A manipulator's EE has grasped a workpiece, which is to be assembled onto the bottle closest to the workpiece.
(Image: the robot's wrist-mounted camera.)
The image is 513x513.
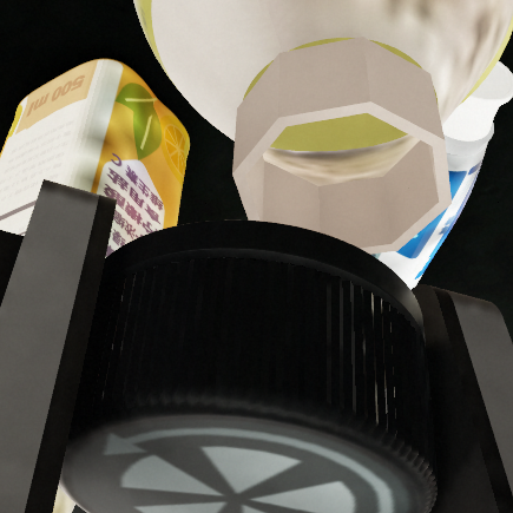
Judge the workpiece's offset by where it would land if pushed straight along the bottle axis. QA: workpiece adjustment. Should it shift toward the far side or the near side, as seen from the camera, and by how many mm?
Far side, 4.6 mm
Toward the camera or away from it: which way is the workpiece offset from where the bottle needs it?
Toward
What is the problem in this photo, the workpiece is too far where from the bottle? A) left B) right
A
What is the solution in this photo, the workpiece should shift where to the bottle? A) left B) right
B
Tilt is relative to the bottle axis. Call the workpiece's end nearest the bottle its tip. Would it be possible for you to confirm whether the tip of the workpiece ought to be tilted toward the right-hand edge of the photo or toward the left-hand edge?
It ought to be tilted toward the left-hand edge.
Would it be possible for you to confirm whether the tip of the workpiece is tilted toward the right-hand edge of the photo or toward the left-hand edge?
It is tilted toward the right-hand edge.
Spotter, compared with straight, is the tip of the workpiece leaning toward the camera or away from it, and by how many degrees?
Toward the camera, 4°
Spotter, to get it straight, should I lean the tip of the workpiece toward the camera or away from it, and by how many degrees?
Away from the camera, 4°
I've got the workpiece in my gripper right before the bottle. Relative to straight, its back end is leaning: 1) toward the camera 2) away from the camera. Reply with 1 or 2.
2
